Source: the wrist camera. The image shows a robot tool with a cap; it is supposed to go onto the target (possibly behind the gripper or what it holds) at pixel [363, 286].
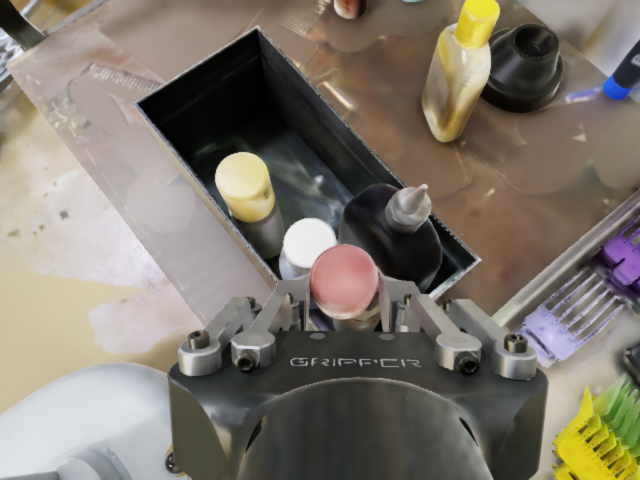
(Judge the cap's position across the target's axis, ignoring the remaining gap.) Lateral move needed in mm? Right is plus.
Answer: 11.1 mm
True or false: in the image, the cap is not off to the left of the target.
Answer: False
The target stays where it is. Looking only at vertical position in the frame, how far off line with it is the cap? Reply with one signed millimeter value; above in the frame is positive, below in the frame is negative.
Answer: -2.6 mm
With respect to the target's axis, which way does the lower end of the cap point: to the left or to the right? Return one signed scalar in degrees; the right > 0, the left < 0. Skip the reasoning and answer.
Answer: 0
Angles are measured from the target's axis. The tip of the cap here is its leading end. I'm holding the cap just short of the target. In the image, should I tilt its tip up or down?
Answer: Down
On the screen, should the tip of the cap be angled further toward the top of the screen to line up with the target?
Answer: No
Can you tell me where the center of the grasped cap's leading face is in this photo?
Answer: (343, 288)
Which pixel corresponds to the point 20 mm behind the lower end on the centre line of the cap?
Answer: (344, 283)
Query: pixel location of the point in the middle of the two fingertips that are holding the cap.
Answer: (343, 277)
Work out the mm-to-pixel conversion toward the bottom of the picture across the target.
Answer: 1.9
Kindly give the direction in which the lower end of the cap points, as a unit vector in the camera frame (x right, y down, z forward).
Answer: [0.02, 0.23, 0.97]
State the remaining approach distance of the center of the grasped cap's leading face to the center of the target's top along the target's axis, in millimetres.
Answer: Hard to tell when looking along the axis: about 0 to 11 mm. A side view would settle it.
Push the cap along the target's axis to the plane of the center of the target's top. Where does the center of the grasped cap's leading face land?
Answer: (342, 291)
